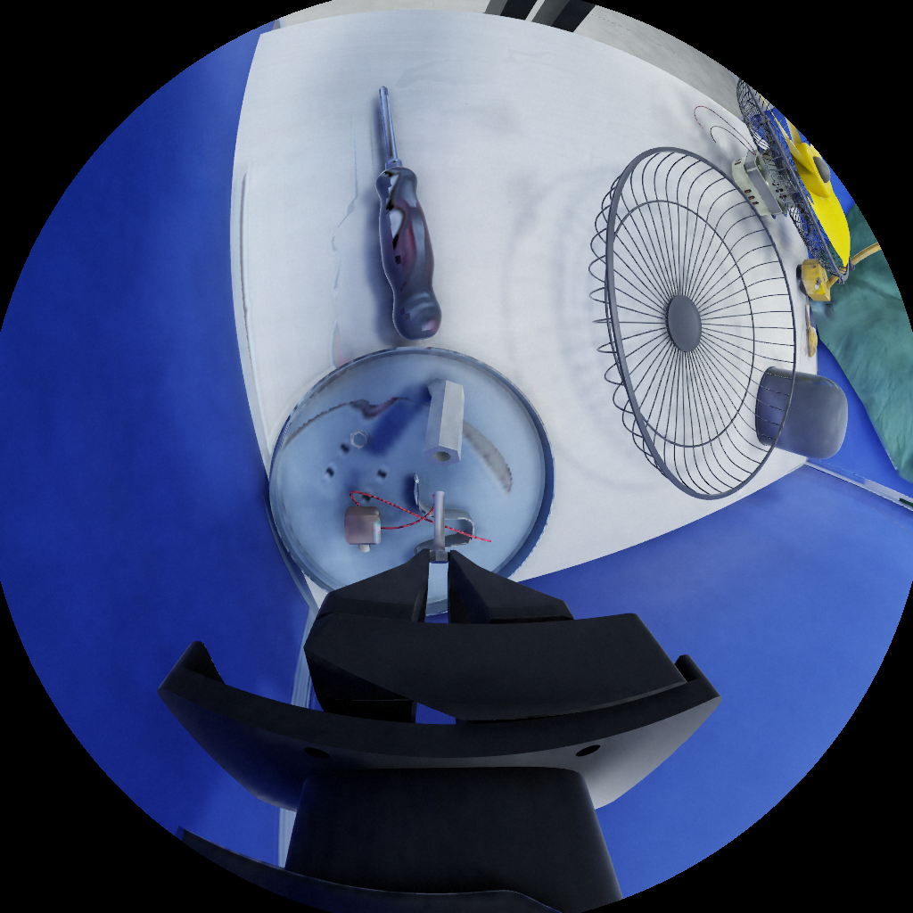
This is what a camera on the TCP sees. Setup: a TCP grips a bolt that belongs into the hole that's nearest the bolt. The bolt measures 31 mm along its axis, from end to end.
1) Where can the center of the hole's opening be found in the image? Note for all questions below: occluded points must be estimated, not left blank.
(442, 456)
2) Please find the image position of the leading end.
(439, 492)
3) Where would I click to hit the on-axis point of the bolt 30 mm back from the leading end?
(439, 559)
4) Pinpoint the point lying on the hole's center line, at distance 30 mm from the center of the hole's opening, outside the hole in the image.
(436, 514)
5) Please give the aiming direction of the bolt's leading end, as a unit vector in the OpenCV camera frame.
[-0.02, -0.90, 0.44]
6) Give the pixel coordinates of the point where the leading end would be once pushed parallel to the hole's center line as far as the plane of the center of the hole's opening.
(442, 456)
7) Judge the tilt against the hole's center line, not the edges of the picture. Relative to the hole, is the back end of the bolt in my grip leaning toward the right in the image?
Yes
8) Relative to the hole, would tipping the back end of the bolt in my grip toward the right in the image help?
No
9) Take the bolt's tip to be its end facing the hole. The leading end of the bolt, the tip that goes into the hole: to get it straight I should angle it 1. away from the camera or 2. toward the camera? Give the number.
1
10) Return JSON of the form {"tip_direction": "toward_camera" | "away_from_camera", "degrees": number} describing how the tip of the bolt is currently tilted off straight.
{"tip_direction": "toward_camera", "degrees": 7}
